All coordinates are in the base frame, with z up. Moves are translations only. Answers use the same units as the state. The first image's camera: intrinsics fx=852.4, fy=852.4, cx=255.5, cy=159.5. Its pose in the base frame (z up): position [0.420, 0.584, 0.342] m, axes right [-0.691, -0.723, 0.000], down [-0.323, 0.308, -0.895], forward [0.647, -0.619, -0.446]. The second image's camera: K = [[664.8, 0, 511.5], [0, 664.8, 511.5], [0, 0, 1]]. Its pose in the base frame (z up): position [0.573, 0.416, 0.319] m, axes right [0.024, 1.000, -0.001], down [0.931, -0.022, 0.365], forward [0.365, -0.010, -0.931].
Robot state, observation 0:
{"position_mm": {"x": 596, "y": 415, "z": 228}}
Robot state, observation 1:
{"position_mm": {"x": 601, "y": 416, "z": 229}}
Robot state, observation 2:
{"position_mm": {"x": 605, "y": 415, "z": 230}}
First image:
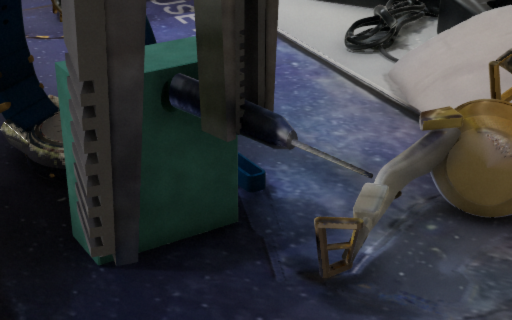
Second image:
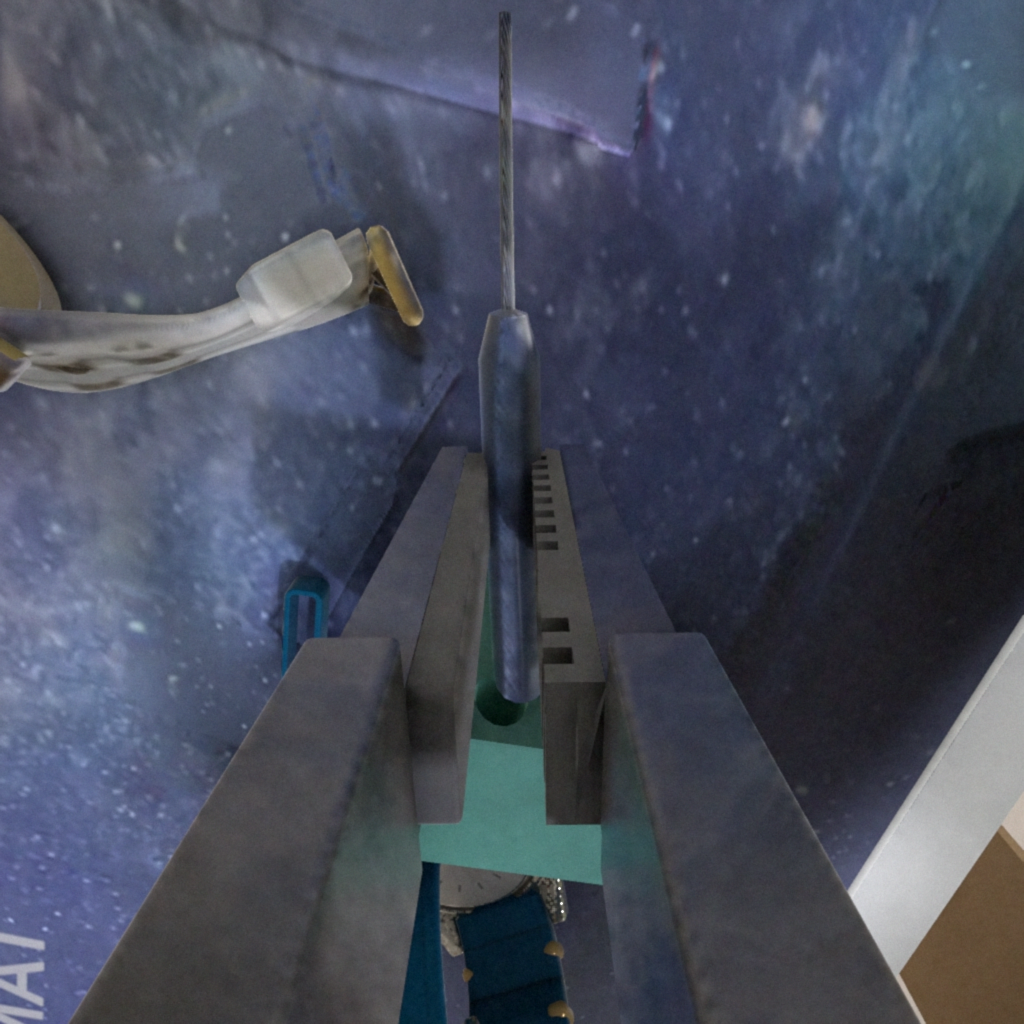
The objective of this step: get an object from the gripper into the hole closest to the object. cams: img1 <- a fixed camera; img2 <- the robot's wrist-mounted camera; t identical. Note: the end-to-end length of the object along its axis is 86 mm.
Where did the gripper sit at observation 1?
{"x": 601, "y": 416, "z": 229}

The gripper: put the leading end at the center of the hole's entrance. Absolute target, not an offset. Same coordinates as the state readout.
{"x": 612, "y": 412, "z": 225}
